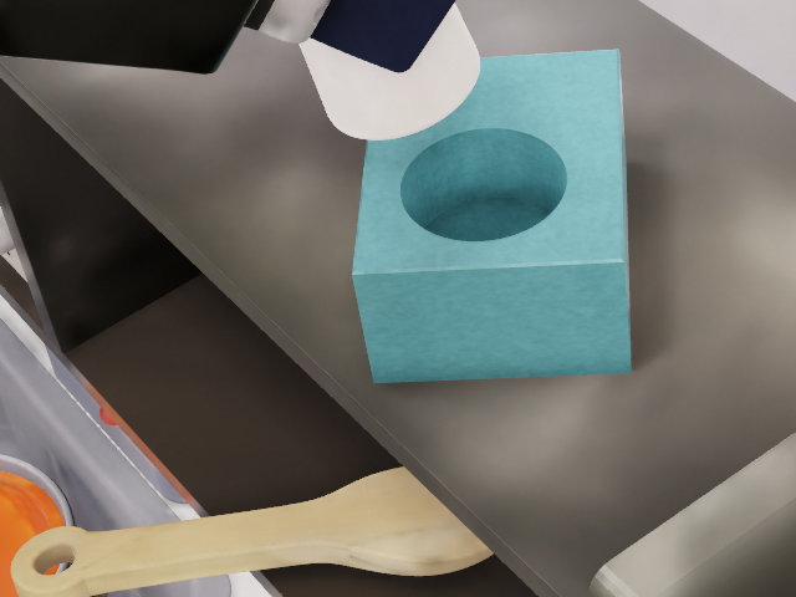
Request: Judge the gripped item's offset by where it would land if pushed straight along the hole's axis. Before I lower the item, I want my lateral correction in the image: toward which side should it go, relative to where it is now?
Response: The right.
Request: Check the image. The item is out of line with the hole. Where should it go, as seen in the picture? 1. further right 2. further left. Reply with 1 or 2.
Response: 1
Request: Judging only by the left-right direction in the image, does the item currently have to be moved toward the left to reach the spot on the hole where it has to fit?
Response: No
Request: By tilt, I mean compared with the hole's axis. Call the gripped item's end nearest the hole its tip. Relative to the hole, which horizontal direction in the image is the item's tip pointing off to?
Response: Right
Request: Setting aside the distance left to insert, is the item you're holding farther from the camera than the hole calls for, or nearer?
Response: Nearer
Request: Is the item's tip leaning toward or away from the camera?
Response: It's leaning toward the camera.
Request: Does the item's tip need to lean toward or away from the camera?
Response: It needs to lean away from the camera.
